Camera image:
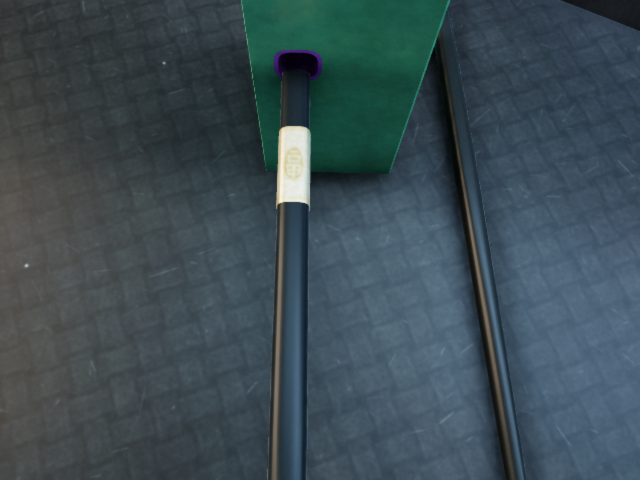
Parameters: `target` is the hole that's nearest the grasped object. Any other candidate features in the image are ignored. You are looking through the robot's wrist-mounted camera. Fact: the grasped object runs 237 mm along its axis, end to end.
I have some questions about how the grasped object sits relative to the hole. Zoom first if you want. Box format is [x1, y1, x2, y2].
[210, 20, 350, 160]
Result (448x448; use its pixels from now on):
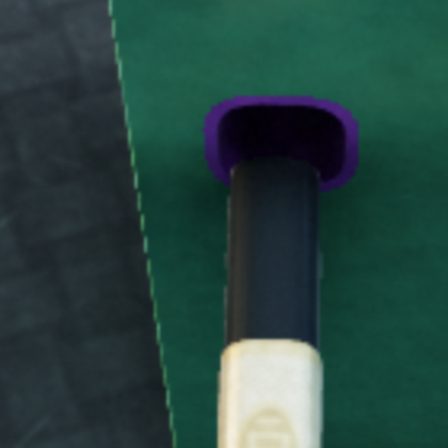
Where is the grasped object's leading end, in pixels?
(275, 181)
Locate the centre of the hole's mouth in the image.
(281, 146)
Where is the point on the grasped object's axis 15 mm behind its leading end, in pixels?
(272, 341)
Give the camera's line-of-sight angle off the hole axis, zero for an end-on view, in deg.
53°
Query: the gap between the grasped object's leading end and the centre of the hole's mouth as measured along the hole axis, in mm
0.8 mm
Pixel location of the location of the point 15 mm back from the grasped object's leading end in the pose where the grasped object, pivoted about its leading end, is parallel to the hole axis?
(269, 347)
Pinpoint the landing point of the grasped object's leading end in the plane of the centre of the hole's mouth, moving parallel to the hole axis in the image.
(275, 172)
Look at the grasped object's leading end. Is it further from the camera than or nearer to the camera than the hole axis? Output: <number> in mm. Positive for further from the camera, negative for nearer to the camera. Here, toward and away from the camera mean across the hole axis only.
3.3
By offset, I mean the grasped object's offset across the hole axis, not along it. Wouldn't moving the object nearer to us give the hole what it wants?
Yes
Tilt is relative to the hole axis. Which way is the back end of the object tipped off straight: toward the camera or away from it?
The back end is tipped toward the camera.
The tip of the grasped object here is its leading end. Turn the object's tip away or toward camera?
toward
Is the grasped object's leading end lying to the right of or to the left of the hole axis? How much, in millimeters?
Left, 0.4 mm
